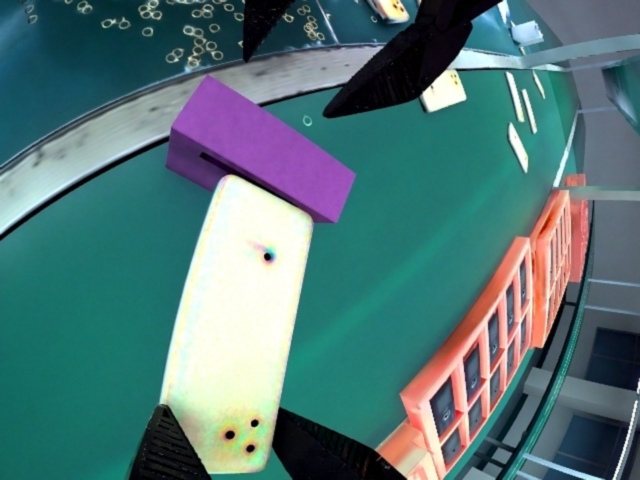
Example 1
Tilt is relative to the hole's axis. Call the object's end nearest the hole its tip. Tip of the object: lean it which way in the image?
Right
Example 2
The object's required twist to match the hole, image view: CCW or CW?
CCW
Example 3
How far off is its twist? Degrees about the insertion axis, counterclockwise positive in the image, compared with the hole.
-3
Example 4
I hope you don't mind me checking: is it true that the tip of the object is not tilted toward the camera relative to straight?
Yes
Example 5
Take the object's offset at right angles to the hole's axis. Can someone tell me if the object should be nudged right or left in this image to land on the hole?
It should be nudged left.
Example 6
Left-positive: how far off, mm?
-11.4 mm
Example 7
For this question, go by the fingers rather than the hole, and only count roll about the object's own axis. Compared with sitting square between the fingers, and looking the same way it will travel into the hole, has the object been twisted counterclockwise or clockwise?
counterclockwise
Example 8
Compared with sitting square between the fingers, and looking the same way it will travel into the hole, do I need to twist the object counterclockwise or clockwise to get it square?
clockwise
